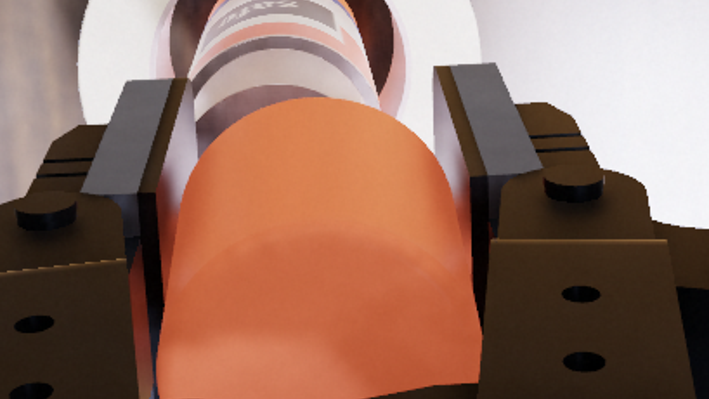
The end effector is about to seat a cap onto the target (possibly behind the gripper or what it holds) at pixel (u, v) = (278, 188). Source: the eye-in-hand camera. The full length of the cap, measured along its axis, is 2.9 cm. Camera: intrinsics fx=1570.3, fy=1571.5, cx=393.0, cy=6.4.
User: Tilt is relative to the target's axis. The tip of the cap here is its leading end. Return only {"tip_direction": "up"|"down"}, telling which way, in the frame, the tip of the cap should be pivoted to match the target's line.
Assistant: {"tip_direction": "down"}
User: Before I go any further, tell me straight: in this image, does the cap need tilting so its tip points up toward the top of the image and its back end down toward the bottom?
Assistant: No
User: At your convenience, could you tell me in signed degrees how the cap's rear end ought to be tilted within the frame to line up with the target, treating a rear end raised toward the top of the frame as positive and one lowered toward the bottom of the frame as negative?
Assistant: +9°
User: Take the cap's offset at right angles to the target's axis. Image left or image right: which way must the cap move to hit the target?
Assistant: Image left
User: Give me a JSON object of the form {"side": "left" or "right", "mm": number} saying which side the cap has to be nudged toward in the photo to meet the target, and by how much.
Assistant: {"side": "left", "mm": 4.1}
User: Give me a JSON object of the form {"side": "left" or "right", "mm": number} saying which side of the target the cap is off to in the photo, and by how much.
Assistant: {"side": "right", "mm": 4.1}
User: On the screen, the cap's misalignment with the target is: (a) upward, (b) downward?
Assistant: (a) upward
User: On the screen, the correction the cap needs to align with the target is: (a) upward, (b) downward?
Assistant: (b) downward
